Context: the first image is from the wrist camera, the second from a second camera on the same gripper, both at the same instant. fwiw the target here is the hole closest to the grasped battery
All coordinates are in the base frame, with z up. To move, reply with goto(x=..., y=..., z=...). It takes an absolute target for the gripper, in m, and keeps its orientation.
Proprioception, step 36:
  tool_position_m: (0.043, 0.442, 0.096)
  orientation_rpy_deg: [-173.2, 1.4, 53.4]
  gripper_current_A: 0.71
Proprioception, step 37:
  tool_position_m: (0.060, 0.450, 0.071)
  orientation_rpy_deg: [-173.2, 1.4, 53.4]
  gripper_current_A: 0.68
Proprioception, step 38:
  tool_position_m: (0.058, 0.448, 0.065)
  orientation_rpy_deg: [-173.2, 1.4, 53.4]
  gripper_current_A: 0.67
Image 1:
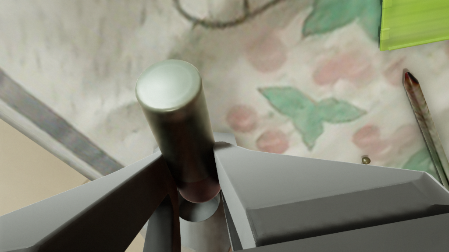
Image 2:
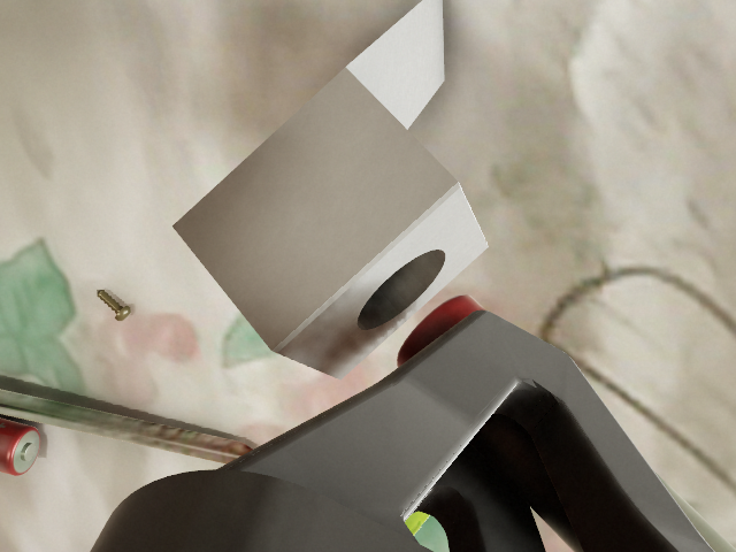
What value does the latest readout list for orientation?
[-173.2, 1.4, 53.4]
